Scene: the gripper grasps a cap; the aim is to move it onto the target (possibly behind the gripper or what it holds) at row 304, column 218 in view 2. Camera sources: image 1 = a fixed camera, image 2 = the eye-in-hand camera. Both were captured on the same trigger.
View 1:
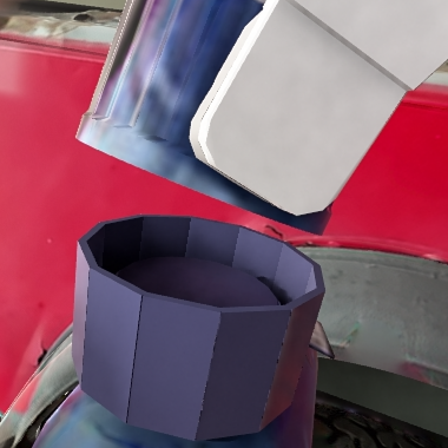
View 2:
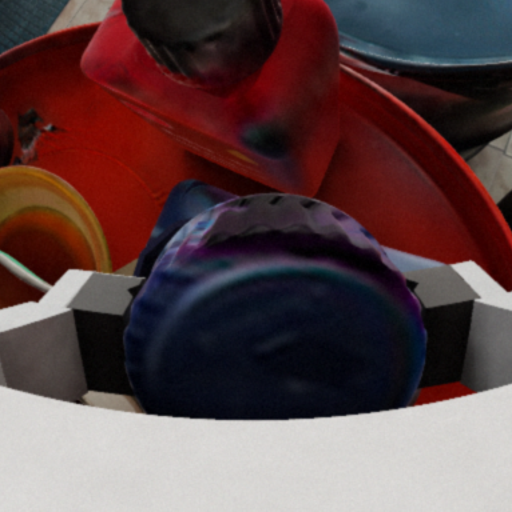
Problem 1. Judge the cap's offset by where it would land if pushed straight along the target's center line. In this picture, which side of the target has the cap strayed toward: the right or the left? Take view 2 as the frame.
It has strayed toward the right.
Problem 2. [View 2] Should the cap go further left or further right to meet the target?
left
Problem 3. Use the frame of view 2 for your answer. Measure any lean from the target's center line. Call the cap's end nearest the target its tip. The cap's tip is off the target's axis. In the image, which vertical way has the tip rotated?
Up
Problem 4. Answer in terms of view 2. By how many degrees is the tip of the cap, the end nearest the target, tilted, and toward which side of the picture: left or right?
8.5° to the left
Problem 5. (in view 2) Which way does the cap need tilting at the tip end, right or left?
Right
